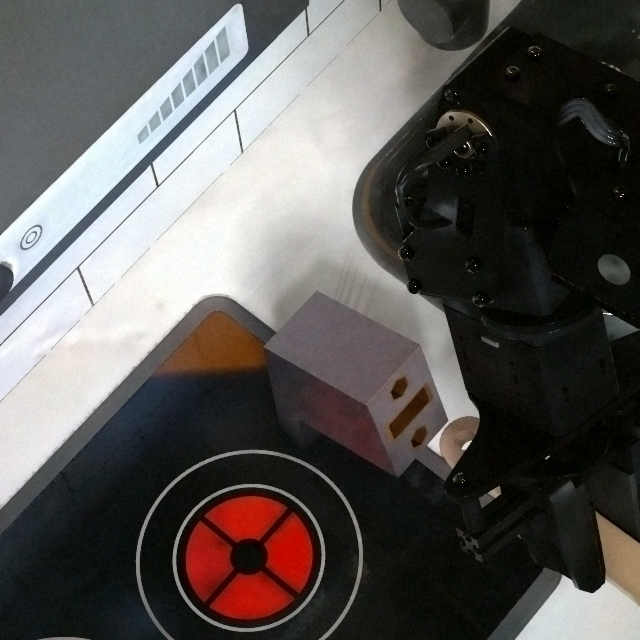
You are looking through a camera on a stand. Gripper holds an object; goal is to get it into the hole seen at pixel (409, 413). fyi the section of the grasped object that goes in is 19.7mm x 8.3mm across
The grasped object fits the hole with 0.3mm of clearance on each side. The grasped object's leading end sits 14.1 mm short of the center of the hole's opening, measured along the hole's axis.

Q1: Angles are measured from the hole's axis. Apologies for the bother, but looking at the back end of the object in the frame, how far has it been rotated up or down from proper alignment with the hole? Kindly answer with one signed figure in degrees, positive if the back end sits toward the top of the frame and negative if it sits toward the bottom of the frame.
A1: -7°
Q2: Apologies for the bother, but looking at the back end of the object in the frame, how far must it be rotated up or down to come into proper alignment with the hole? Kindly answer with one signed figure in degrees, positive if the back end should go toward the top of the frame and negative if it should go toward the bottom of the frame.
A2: +7°
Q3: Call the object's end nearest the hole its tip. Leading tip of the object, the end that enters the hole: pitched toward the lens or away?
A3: Away
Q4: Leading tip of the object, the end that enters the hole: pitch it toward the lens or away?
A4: Toward the lens
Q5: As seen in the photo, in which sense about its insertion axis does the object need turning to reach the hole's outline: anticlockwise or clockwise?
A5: clockwise
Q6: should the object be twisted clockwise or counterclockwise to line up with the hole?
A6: clockwise
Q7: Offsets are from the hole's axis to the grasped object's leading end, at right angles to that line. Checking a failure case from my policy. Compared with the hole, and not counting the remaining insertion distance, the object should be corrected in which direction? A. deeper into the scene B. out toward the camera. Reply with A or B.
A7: B
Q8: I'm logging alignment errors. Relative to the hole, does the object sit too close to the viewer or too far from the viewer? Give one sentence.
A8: It sits too far from the viewer.
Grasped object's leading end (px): (449, 431)
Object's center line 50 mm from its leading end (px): (548, 505)
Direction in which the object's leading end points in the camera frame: [-0.63, -0.47, 0.62]
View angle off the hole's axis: 58°
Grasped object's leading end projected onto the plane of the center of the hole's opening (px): (420, 414)
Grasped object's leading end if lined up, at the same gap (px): (438, 429)
